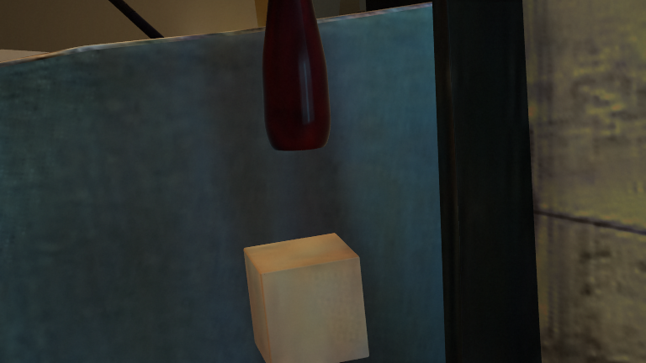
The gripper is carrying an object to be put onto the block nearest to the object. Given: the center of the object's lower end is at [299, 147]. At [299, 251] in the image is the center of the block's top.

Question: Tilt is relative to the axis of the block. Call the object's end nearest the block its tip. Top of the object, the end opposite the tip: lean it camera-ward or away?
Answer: Camera-ward

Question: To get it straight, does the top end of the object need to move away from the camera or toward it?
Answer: Toward

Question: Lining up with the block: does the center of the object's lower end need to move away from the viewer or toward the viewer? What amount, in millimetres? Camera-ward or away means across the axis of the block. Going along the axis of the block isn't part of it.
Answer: 1.4 mm away

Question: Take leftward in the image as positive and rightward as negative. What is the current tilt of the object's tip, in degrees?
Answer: 2.5°
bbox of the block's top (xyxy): [242, 231, 360, 273]
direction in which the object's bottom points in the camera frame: [0.06, 0.99, 0.16]
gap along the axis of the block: 30.7 mm
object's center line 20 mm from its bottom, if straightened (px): [291, 76]
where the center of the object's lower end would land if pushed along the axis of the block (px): [310, 251]
